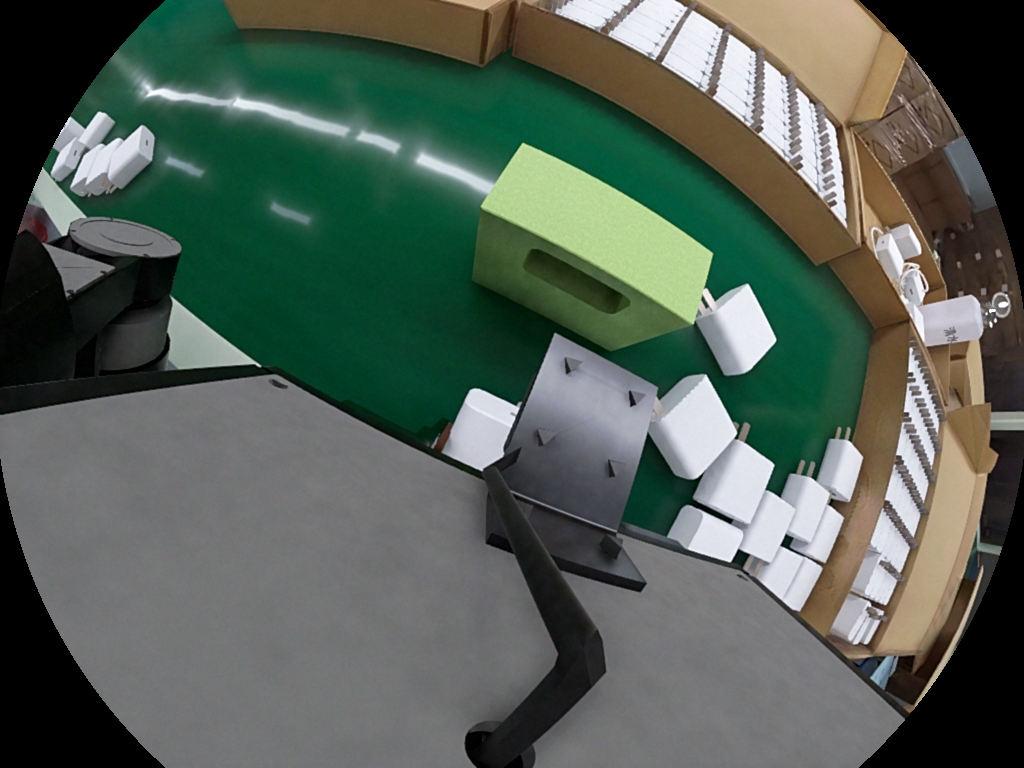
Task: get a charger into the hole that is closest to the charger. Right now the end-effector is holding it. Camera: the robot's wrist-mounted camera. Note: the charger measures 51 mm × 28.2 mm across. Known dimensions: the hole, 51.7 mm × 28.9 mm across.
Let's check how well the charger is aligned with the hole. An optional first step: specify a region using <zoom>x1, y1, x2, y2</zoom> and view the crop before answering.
<zoom>430, 190, 730, 490</zoom>
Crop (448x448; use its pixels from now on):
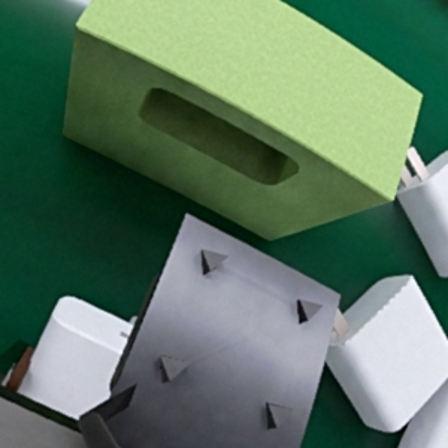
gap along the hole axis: 65.8 mm
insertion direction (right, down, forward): [0.42, -0.90, 0.10]
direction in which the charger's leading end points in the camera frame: [0.44, -0.87, -0.23]
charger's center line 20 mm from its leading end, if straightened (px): [106, 400]

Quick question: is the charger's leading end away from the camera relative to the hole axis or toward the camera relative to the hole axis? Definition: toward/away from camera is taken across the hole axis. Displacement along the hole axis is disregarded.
away

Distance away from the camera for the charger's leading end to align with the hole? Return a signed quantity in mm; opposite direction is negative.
-7.1

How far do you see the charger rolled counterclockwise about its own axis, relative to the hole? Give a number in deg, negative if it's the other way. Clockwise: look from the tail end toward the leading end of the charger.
+1

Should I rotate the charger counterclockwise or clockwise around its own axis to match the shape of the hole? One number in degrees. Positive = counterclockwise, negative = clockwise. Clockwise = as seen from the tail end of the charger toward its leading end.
-1
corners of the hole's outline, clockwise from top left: [150, 81], [307, 167], [268, 189], [133, 117]
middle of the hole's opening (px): [216, 139]
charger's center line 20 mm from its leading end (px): [106, 394]

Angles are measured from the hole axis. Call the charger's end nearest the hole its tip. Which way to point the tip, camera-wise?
Away from the camera.

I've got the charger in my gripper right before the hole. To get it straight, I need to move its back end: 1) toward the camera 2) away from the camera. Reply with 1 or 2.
1
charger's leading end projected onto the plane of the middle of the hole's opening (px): [221, 151]

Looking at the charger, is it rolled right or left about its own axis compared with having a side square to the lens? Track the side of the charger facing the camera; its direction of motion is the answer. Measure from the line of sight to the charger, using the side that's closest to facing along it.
right
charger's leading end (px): [135, 340]
